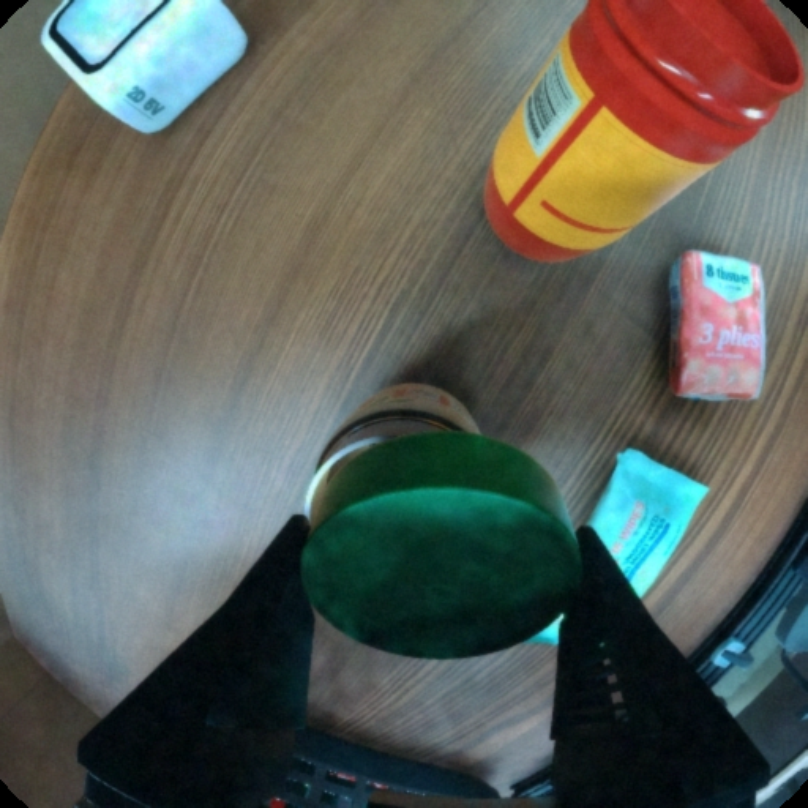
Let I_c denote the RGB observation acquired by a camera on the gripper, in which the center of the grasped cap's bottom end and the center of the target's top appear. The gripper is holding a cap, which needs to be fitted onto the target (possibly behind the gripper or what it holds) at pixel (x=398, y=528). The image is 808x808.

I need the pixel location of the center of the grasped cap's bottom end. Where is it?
(441, 539)
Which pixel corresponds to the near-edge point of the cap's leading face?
(455, 430)
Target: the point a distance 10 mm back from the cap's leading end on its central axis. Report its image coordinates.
(441, 567)
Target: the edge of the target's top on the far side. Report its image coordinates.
(394, 601)
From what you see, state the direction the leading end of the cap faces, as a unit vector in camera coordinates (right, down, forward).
[0.09, -0.42, 0.90]
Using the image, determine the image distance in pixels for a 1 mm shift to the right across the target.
3.3
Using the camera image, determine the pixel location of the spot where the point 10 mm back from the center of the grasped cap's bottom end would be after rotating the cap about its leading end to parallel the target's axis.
(442, 560)
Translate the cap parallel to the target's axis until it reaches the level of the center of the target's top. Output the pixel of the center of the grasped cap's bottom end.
(441, 518)
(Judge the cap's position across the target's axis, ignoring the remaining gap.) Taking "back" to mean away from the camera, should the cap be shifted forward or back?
back
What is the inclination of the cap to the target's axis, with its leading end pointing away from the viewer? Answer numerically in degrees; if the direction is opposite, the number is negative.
-13.8
